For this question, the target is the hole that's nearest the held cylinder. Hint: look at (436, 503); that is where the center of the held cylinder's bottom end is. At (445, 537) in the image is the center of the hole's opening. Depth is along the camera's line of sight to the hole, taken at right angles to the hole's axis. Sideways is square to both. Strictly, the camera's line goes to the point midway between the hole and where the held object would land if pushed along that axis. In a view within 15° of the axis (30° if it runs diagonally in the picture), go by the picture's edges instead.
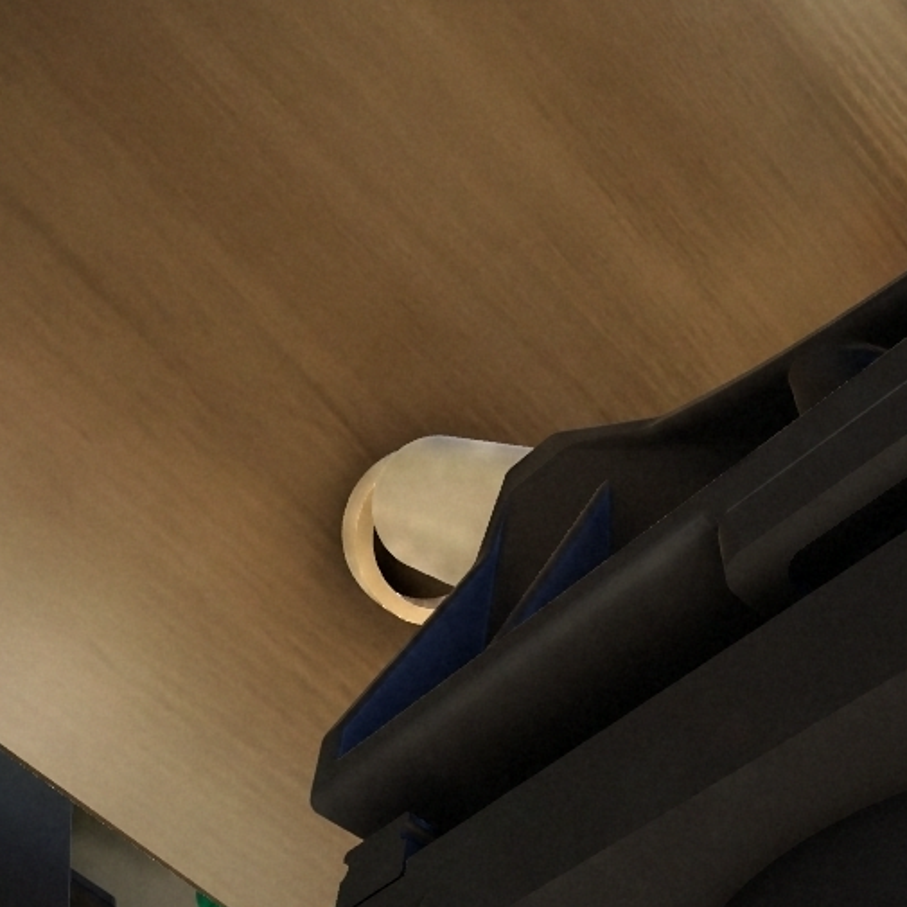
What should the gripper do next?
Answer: Swing the held cylinder's rear end 5° toward the viewer, pivoting on its leading end. Move the held cylinder 6 mm toward the bottom of the picture and 7 mm away from the viewer. Then push it straight in.
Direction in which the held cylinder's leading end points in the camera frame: [-0.44, -0.09, 0.89]
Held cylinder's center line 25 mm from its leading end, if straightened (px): (471, 514)
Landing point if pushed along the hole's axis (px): (428, 500)
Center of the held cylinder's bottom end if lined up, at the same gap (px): (454, 541)
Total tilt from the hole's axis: 5°
